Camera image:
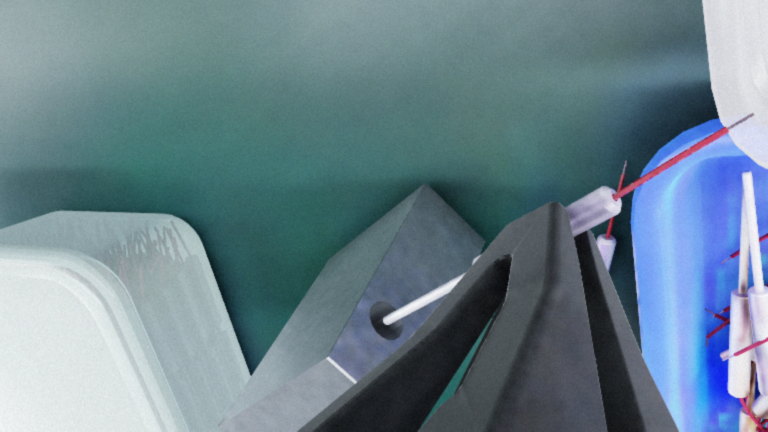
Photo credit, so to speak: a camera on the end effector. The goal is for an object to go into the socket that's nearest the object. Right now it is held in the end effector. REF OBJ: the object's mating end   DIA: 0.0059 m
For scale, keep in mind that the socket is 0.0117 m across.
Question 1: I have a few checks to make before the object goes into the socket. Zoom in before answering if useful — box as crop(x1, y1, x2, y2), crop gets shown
crop(290, 230, 480, 420)
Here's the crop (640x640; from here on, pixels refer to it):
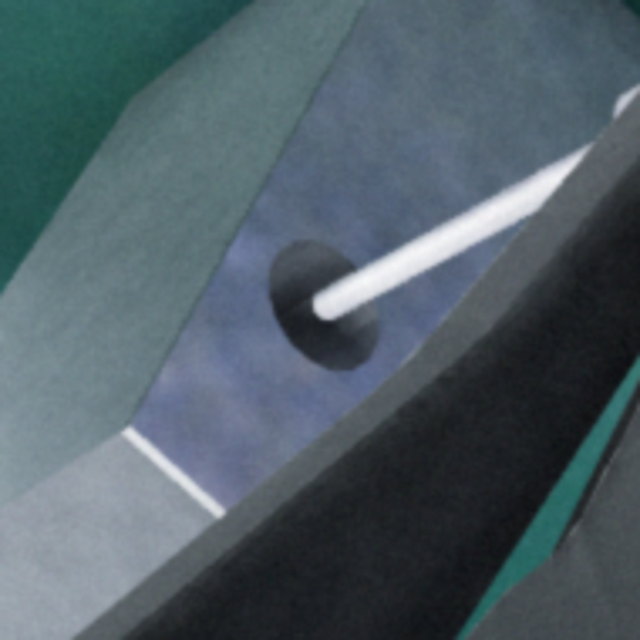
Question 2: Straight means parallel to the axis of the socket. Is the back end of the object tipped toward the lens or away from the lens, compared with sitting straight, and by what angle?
Toward the lens, 5°
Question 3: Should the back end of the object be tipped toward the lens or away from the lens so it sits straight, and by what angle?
Away from the lens, 5°
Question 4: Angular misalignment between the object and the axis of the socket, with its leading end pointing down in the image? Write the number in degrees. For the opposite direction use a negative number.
-2
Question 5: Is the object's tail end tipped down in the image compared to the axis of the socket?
Yes
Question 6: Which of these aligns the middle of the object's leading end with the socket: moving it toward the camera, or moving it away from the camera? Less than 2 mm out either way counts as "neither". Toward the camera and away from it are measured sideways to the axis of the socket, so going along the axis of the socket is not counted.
Away
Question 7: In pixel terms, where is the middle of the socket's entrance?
[324, 304]
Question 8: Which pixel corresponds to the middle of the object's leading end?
[322, 307]
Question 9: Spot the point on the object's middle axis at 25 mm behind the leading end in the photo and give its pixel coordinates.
[532, 192]
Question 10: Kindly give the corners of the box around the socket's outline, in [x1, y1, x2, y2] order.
[268, 239, 378, 371]
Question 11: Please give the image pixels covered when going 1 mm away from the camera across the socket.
8.2
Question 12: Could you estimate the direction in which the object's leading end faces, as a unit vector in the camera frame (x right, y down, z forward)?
[-0.59, 0.43, 0.69]
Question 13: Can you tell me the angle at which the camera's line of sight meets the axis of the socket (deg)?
47°
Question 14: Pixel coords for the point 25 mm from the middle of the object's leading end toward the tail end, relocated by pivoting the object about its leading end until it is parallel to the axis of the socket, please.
[540, 169]
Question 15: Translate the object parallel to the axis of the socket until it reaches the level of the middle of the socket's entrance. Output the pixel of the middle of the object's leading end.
[256, 349]
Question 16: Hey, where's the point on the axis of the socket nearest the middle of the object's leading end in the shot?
[389, 263]
